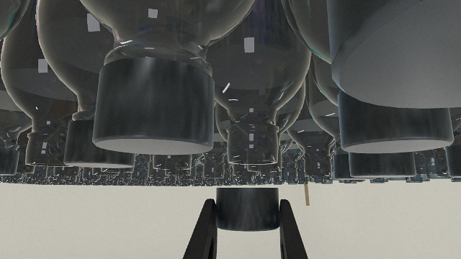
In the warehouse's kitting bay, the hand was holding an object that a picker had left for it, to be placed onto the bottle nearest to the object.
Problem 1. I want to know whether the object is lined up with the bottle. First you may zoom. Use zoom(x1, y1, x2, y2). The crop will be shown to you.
zoom(180, 120, 310, 250)
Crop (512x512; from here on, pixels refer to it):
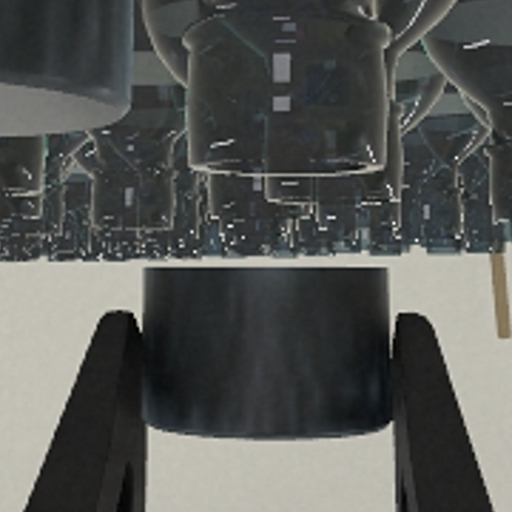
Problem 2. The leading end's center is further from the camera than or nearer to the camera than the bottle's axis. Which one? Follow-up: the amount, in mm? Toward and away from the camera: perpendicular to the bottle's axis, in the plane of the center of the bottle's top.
Unclear from this view: probably between 23 mm nearer and 6 mm nearer. I'd look again from closer, or from another side.
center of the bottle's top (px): x=286, y=167
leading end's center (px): x=265, y=267
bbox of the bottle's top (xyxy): [188, 158, 385, 176]
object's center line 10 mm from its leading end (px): x=265, y=357
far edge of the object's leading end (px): x=266, y=268
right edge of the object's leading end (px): x=387, y=267
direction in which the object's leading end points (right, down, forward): [0.00, -0.98, 0.21]
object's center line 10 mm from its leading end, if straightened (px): x=265, y=357
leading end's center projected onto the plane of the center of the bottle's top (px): x=264, y=160
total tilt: 0°
